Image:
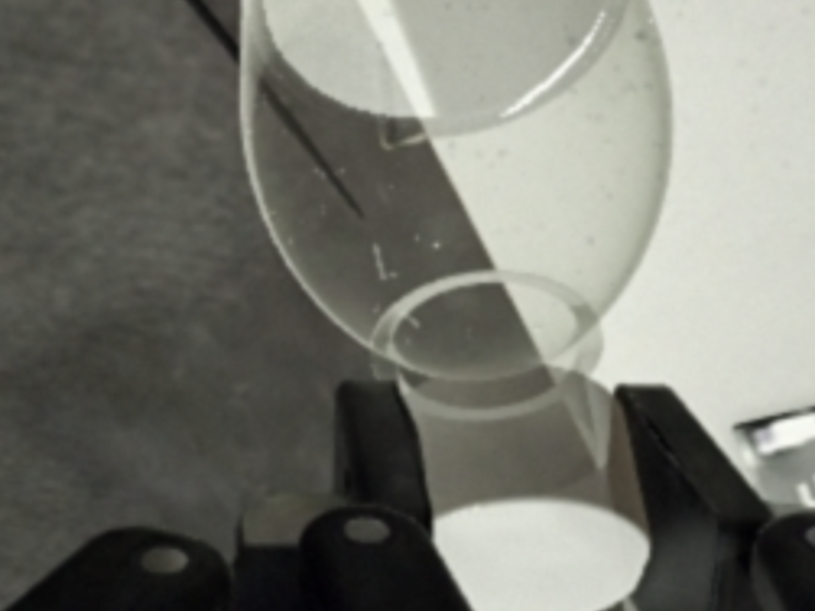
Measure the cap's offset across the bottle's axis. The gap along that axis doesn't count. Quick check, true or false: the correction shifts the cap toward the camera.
False
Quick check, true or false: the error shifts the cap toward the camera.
True
